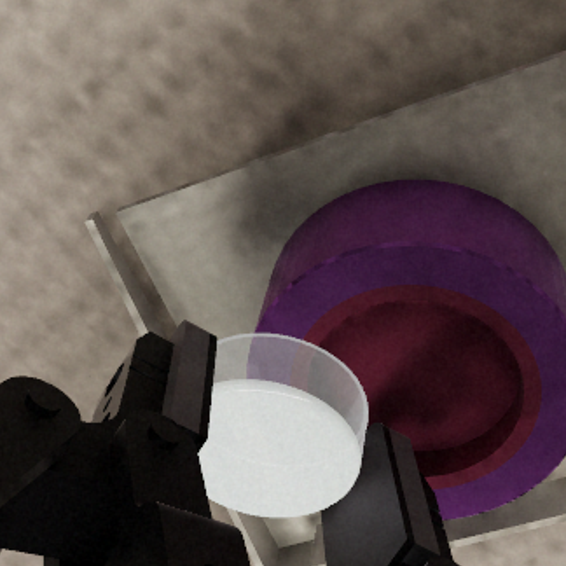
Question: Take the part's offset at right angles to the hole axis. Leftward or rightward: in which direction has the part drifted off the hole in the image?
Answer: Leftward
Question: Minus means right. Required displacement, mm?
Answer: -27 mm
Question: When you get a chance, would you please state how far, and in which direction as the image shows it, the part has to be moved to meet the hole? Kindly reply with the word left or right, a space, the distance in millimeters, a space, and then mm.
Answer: right 27 mm
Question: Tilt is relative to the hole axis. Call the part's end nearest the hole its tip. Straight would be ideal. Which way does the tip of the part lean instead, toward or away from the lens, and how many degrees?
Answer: Toward the lens, 9°
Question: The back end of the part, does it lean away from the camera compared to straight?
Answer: Yes
